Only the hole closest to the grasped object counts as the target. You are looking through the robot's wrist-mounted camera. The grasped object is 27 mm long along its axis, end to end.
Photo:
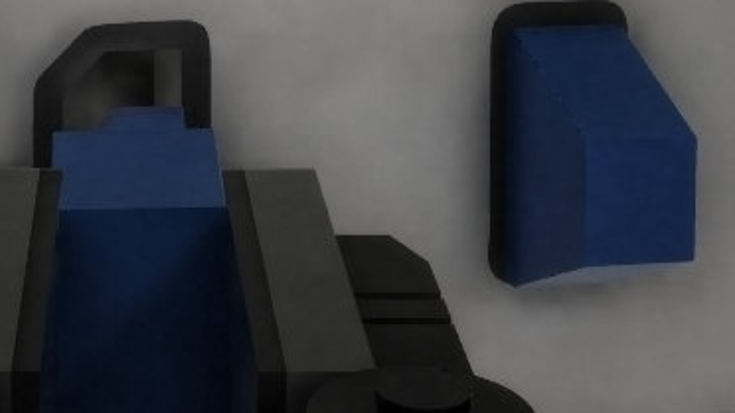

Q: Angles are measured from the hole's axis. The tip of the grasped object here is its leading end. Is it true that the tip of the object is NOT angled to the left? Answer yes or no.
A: yes
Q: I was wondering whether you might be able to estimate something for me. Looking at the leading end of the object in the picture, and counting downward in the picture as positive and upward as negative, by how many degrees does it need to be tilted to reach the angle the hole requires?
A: +6°
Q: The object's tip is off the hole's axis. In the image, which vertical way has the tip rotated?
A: Up
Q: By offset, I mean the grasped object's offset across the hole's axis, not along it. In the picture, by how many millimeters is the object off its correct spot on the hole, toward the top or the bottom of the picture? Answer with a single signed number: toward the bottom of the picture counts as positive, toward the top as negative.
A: +4 mm
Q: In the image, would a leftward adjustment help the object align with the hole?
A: Yes
